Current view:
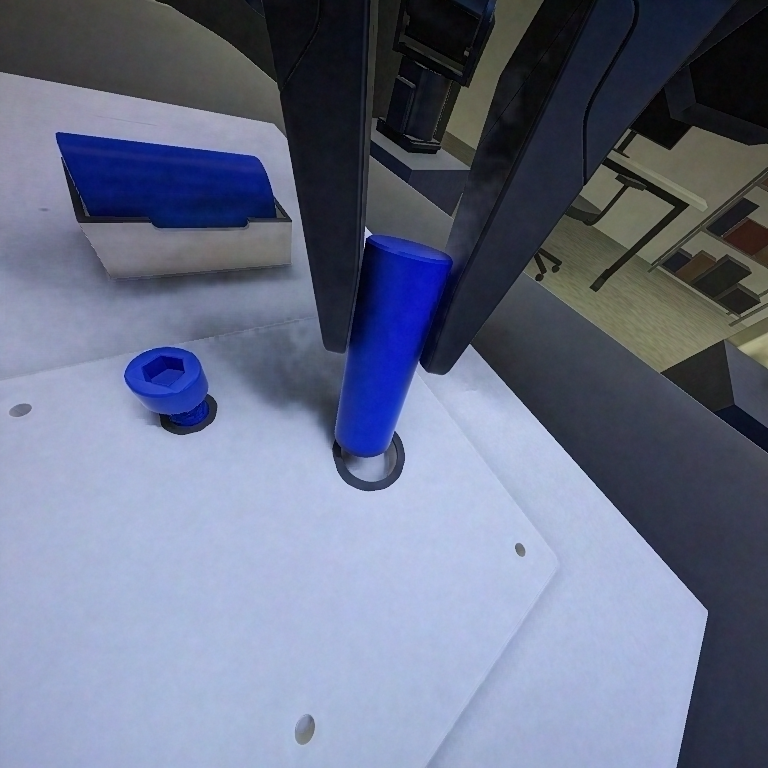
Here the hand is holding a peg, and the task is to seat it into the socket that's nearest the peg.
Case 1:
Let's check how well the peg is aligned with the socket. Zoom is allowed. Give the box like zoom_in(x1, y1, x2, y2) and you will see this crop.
zoom_in(250, 190, 580, 520)
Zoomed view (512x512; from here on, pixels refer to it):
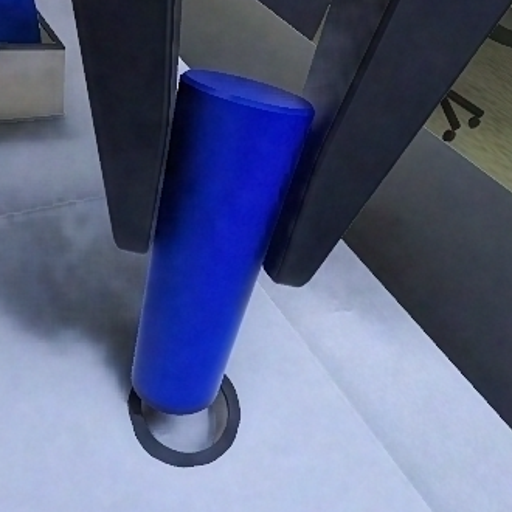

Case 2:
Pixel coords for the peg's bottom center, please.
(175, 381)

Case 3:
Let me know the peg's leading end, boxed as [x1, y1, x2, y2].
[130, 350, 217, 417]

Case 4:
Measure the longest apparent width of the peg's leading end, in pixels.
88

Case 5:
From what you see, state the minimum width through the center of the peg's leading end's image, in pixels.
65

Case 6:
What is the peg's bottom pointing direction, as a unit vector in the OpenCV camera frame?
[-0.22, 0.79, 0.58]

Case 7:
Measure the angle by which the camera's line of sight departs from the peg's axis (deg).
43

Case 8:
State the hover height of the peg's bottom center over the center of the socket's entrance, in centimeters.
0.38

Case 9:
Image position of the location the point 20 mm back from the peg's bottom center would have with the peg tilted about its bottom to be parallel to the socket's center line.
(206, 327)

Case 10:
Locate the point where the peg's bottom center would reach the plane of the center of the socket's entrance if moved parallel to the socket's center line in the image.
(170, 388)

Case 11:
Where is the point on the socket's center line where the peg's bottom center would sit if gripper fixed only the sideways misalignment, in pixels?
(192, 398)

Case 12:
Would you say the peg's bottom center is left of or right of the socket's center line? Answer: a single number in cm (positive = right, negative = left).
-0.33

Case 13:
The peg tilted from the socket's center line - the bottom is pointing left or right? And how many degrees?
4 degrees right

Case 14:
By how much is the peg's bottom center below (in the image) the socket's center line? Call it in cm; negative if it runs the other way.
-0.30

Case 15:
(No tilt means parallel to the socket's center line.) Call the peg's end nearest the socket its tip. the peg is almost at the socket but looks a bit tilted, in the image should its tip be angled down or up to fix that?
its tip should be angled up.

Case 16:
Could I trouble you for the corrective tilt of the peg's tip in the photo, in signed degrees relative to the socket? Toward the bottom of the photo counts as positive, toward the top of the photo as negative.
-18°

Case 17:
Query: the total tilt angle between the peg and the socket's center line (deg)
19
